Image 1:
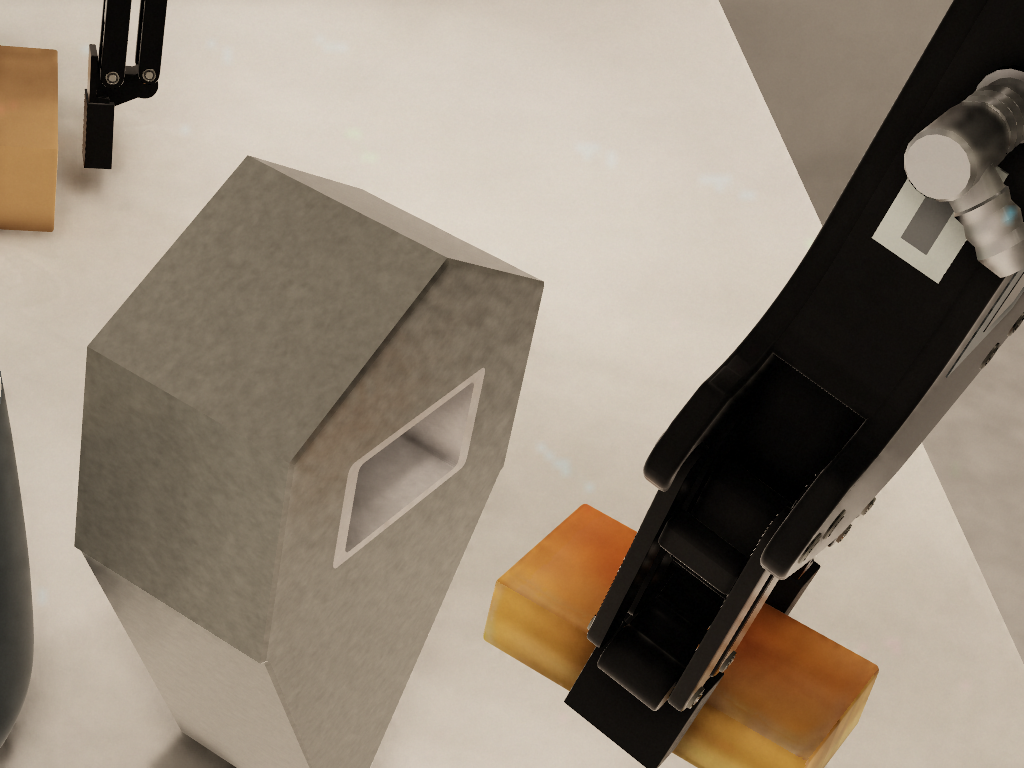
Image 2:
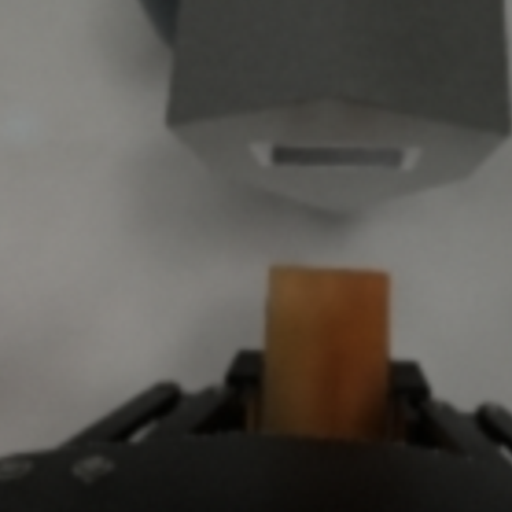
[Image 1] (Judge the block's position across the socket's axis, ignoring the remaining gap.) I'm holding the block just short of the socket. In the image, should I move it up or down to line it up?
up
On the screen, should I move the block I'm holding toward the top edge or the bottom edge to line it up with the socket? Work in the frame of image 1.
top
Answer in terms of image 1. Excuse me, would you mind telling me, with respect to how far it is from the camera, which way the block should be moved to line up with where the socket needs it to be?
Nearer the camera
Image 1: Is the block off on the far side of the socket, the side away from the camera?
Yes
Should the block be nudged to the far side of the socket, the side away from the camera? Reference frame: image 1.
No
